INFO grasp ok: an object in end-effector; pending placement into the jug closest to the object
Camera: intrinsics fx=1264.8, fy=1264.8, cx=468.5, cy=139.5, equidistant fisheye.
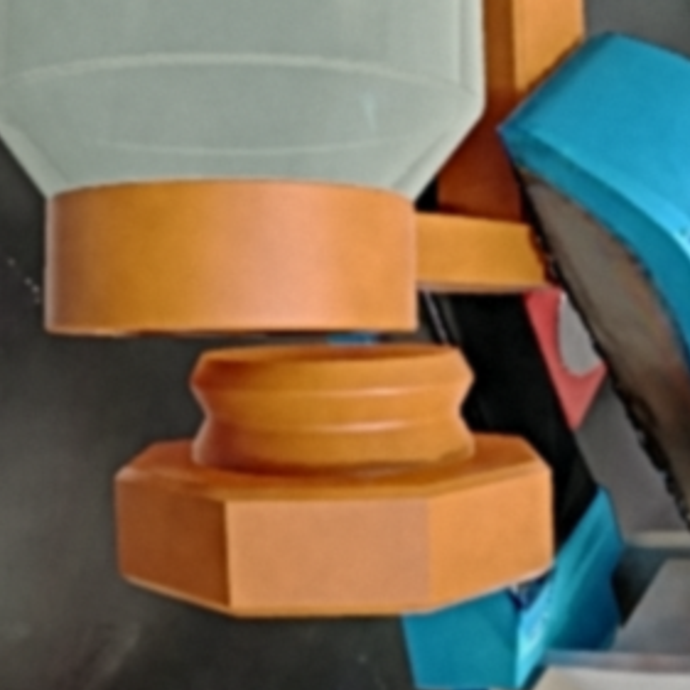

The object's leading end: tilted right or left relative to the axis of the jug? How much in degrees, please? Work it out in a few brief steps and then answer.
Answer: Leading end at [330, 352]
20 mm back along its center line: [336, 535]
If it were straight, that would be at [334, 537]
The difference has a component of 2.2 px right
At about 9.32 px/mm, that's 2.2 / 9.32 = 0.2 mm
Its rear end leans asin(0.2 / 20) = 1° that way, so its leading end points left
So: Left, 1°
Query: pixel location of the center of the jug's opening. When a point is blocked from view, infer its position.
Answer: [231, 332]
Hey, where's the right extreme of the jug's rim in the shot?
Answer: [376, 331]
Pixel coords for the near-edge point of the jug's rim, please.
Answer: [224, 329]
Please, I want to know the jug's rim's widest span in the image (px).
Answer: 289 px
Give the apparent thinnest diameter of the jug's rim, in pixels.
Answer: 7 px
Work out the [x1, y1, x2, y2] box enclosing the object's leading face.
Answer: [195, 343, 464, 363]
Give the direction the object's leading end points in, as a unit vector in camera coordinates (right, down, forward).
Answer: [-0.03, -0.99, 0.10]
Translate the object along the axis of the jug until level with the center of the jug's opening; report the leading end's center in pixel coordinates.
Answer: [330, 331]
